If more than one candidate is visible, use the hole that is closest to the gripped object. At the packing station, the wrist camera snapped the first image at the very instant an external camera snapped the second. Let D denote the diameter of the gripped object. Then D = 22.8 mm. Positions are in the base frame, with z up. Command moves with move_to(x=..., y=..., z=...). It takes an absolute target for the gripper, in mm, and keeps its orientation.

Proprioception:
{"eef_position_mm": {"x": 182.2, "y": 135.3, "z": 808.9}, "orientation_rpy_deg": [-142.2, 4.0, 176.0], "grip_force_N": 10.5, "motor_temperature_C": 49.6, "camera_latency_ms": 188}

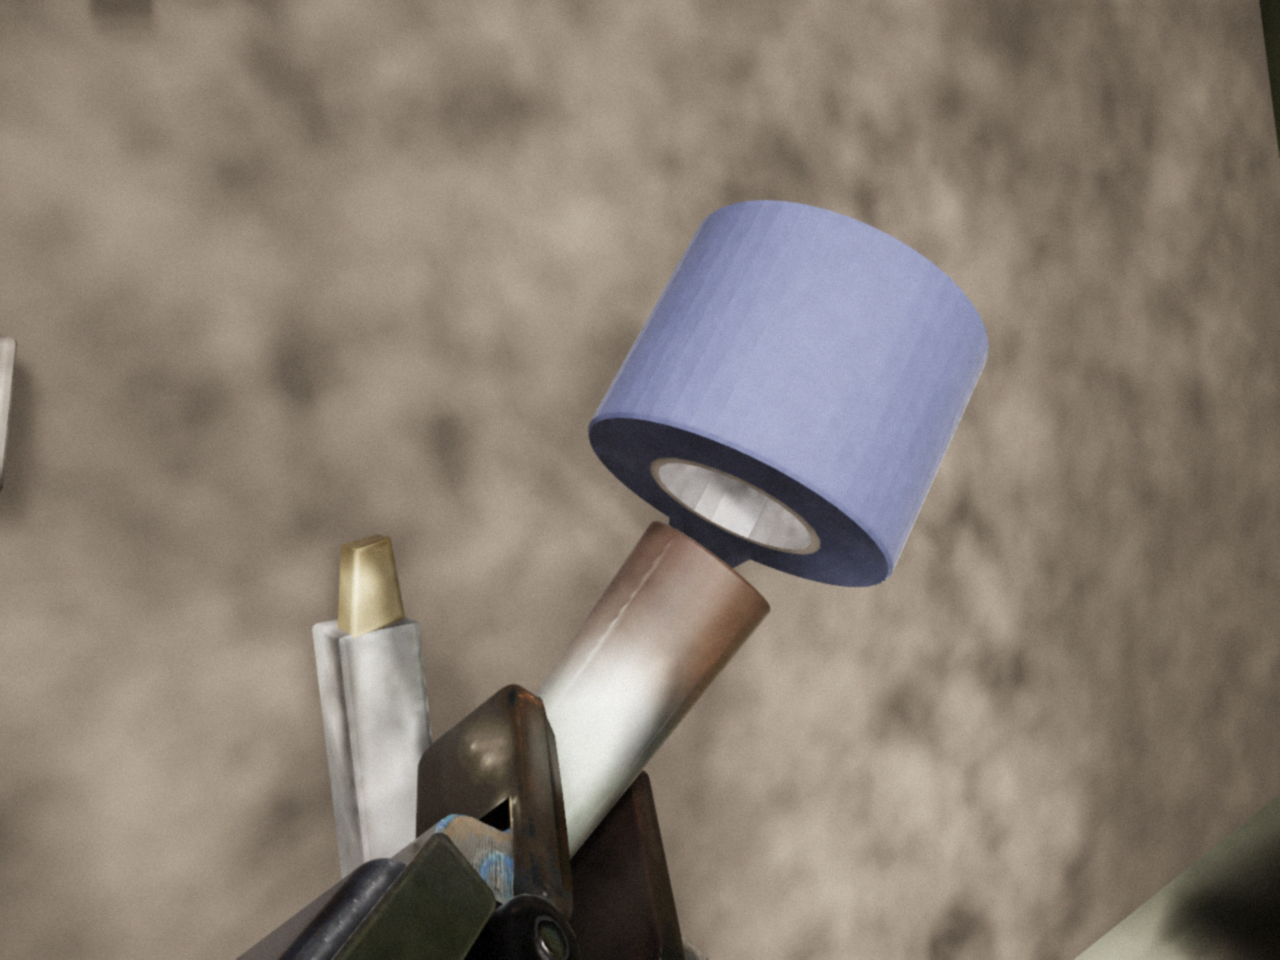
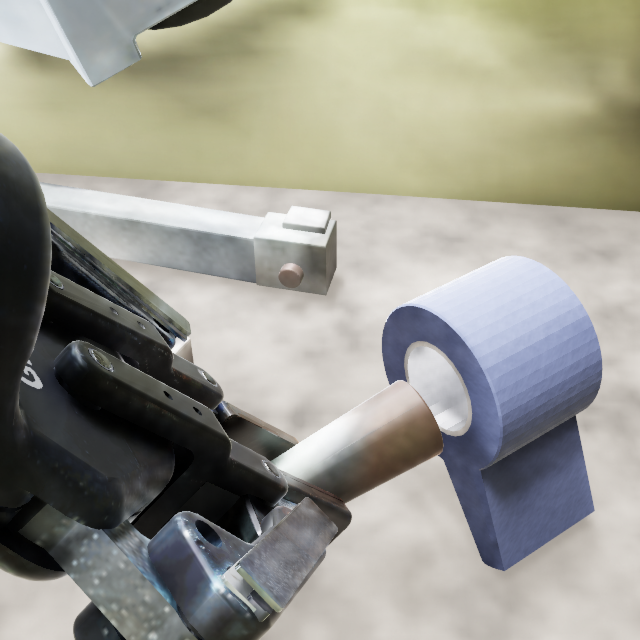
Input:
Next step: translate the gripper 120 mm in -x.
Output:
move_to(x=62.2, y=135.3, z=808.9)
